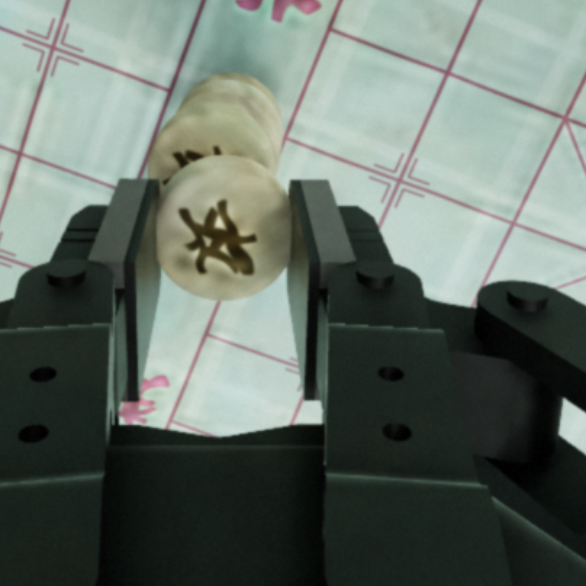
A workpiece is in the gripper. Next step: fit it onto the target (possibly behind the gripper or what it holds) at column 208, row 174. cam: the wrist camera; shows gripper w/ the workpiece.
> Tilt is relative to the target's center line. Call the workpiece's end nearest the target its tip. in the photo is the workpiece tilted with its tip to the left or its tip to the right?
left

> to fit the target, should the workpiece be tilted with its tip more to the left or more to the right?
right

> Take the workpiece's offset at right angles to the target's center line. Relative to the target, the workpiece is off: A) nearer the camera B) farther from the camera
B

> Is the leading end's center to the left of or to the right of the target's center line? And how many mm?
Right, 5.2 mm
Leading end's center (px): [224, 216]
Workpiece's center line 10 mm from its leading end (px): [223, 239]
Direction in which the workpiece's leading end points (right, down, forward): [-0.04, -0.30, 0.95]
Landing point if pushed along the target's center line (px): [231, 190]
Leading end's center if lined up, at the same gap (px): [199, 198]
